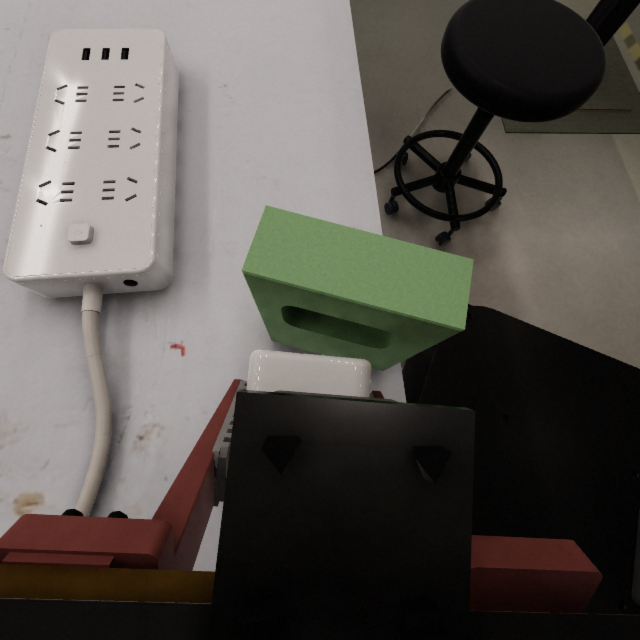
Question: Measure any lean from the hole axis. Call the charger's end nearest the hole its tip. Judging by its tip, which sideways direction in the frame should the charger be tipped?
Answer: Right
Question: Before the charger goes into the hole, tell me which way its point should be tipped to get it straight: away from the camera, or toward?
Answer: Away
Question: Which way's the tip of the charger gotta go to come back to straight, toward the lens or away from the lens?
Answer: Away
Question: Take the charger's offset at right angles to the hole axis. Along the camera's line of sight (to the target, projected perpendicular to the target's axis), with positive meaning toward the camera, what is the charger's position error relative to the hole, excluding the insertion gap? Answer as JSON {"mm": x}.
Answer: {"mm": 8.5}
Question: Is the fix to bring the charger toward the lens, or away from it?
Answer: Away from the lens, 8.5 mm.
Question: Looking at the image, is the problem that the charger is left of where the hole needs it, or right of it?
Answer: It's left of it.
